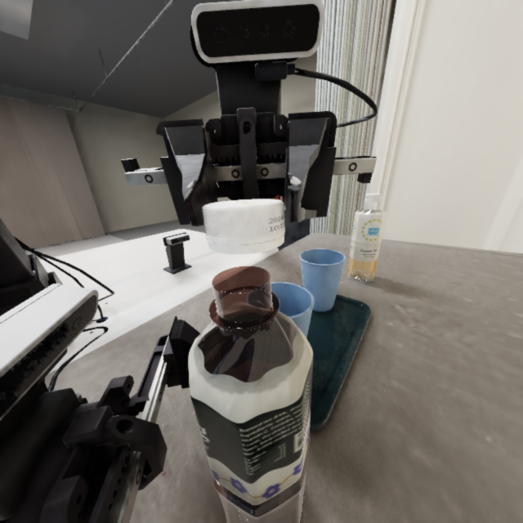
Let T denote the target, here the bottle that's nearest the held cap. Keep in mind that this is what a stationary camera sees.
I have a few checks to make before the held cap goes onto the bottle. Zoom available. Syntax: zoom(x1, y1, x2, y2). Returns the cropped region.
zoom(170, 130, 330, 290)
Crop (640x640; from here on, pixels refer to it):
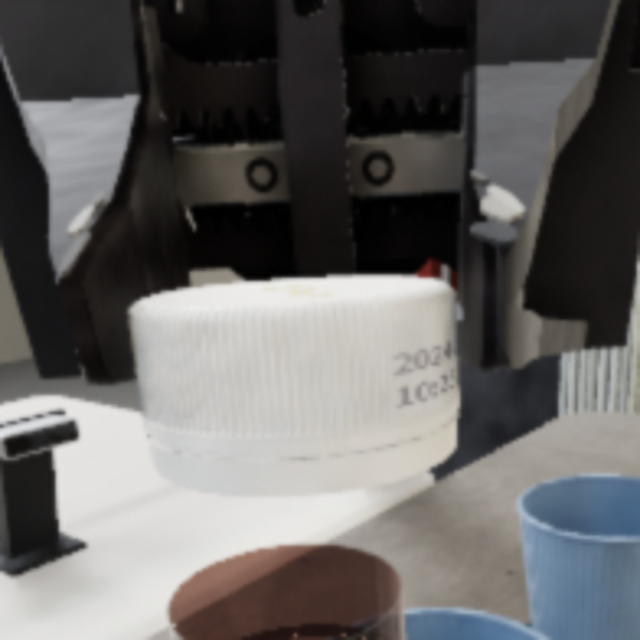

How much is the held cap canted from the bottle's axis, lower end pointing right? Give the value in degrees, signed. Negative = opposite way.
0

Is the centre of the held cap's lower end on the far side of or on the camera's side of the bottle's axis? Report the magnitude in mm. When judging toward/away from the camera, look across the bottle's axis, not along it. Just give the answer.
Far side, 1.8 mm

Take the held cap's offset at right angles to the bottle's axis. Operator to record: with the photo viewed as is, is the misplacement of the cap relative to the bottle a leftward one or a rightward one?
Rightward

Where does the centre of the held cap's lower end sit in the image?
(306, 447)

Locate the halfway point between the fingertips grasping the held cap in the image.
(286, 346)

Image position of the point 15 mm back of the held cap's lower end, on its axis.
(293, 290)

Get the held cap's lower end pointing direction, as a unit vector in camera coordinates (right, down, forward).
[0.05, 0.93, 0.37]

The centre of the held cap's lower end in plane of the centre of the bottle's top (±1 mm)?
No

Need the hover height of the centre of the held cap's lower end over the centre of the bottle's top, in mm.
14.6 mm

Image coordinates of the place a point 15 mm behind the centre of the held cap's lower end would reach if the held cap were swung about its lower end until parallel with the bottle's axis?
(292, 290)

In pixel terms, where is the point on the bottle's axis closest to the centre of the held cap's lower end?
(271, 455)

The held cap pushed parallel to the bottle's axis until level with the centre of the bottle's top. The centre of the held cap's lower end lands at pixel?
(318, 578)
